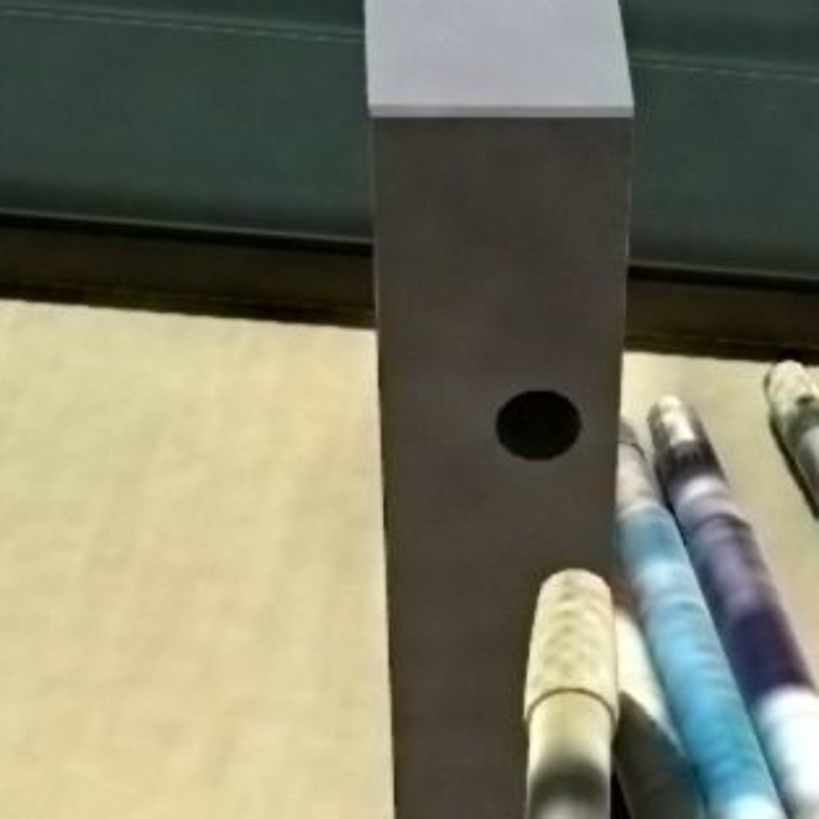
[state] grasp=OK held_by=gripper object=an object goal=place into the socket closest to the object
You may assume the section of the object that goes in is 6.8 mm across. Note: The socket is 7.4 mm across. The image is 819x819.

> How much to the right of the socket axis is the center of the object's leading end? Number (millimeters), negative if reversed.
+2
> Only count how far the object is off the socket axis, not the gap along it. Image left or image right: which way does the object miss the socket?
Image right
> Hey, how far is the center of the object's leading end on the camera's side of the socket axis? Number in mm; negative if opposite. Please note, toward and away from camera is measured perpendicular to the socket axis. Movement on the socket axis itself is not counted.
+7
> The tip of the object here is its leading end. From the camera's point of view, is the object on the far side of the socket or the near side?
The near side
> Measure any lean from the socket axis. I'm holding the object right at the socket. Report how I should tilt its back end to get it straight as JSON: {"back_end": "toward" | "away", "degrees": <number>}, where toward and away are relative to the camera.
{"back_end": "away", "degrees": 4}
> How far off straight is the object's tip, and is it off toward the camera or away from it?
4°, away from the camera
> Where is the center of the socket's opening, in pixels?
(538, 425)
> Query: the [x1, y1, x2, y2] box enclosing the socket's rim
[494, 390, 581, 460]
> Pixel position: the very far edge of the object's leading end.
(578, 626)
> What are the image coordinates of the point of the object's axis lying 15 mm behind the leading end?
(571, 721)
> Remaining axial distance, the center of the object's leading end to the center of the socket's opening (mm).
31 mm
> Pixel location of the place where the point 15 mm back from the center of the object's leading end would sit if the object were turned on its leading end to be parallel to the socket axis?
(589, 731)
